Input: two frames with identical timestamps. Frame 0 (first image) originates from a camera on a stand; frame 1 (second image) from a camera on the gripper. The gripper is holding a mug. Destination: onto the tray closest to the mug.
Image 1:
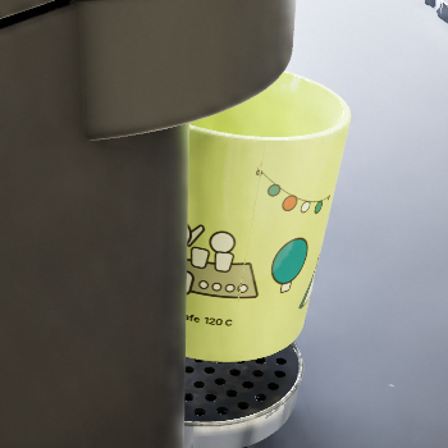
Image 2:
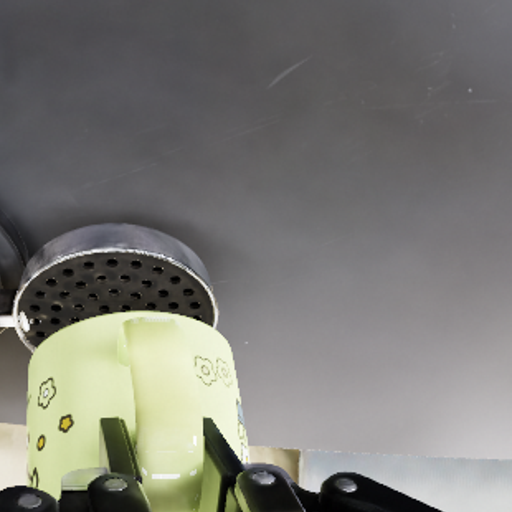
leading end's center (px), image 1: (206, 304)
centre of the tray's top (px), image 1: (194, 361)
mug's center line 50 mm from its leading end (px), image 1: (222, 201)
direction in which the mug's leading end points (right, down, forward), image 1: [-0.10, 0.88, 0.46]
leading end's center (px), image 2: (130, 367)
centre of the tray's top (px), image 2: (106, 322)
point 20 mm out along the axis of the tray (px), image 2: (105, 360)
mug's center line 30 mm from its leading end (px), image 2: (135, 434)
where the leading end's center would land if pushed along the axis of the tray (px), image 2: (130, 321)
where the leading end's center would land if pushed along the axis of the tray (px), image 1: (205, 348)
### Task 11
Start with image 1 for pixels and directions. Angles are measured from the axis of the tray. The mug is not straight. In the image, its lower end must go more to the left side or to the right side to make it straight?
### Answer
right
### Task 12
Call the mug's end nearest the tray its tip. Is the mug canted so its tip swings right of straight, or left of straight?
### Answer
Left
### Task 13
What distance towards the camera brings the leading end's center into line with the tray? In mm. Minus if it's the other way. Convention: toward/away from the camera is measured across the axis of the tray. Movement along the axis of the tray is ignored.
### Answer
9.4
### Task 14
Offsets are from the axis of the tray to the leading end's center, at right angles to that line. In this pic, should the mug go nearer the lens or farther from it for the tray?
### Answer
Nearer
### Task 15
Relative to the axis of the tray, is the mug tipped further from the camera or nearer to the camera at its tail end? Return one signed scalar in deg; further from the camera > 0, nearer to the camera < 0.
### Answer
1
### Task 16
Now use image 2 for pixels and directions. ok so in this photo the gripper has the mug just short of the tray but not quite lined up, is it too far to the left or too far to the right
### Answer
too far to the right
